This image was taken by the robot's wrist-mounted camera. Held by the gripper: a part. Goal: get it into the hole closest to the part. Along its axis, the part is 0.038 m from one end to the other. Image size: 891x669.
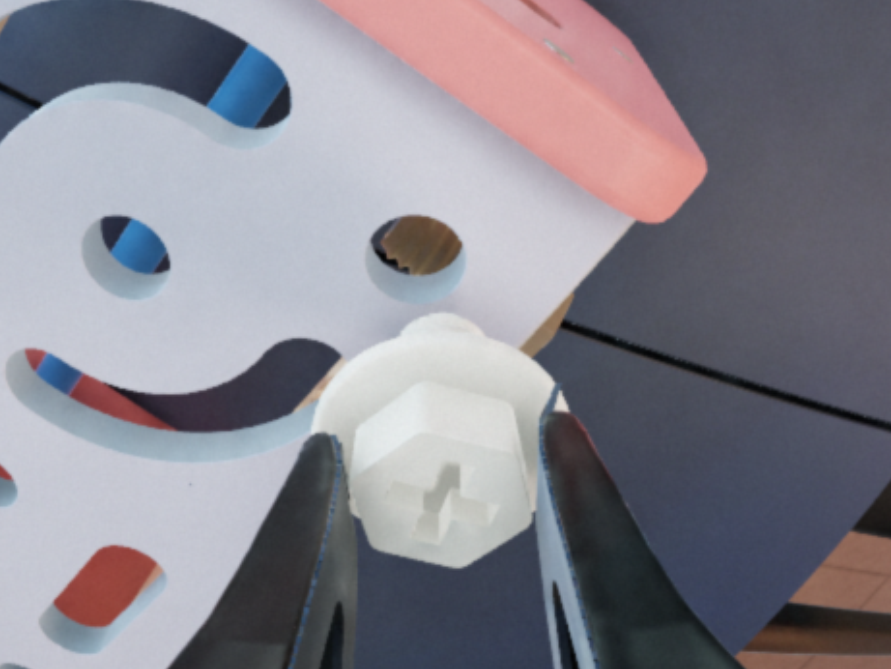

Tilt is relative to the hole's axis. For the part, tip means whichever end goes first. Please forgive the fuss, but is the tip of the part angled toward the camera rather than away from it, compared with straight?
No
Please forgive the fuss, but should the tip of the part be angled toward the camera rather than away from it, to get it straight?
Yes
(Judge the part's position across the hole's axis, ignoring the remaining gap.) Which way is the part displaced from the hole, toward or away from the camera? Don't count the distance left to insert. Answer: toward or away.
away
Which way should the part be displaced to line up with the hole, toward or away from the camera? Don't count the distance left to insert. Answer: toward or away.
toward
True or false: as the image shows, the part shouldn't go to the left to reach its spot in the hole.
False
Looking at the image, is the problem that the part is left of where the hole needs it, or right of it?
It's right of it.
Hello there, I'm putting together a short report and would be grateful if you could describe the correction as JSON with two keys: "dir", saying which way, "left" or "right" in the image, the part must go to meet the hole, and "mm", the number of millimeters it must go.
{"dir": "left", "mm": 4.4}
